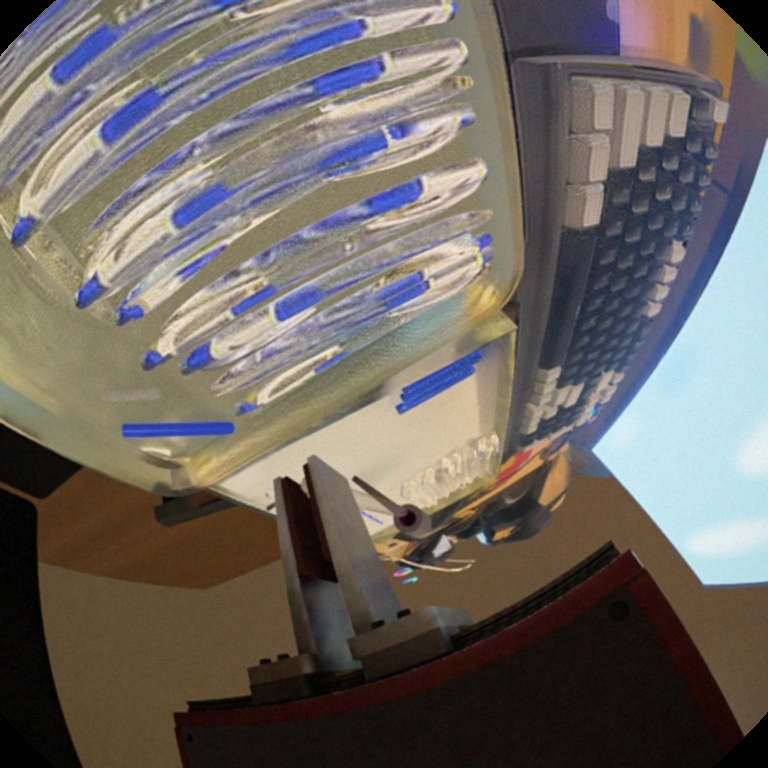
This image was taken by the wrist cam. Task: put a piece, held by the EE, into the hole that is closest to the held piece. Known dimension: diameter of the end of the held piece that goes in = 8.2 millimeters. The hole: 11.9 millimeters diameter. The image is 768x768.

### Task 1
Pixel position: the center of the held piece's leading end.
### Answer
[405, 512]

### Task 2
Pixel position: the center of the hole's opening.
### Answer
[407, 518]

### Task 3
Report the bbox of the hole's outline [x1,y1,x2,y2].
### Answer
[399, 510, 415, 526]

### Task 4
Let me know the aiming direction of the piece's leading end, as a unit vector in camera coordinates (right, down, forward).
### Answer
[0.36, 0.42, 0.84]

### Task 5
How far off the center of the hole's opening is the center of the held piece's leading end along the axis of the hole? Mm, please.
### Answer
Can't tell exactly at this size: probably 0 to 15 mm. A closer look would settle it.

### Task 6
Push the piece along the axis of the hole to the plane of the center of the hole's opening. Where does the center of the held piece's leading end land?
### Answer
[405, 512]

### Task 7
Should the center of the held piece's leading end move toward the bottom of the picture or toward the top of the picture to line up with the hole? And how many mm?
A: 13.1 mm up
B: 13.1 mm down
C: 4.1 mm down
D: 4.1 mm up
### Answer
C

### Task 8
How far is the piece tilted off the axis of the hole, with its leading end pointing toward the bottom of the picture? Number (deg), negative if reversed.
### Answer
-3.1

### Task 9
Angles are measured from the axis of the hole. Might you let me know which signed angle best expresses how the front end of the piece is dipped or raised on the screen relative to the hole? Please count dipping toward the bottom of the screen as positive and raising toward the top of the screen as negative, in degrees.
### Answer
-3.1°
